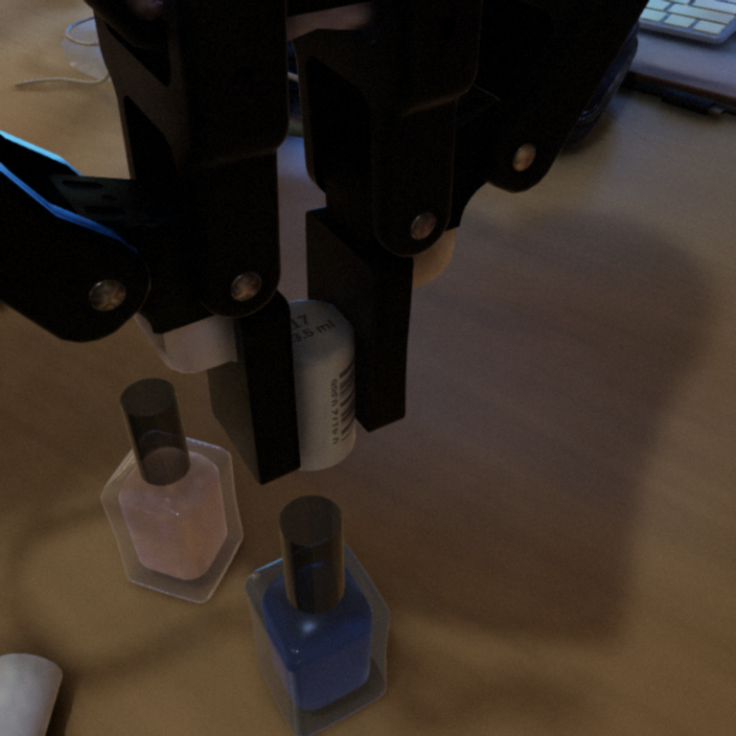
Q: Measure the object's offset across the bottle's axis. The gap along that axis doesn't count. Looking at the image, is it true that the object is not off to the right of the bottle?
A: No
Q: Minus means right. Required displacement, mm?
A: 0.9 mm
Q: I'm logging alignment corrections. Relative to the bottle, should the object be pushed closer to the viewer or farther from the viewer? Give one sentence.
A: It should be pushed closer to the viewer.
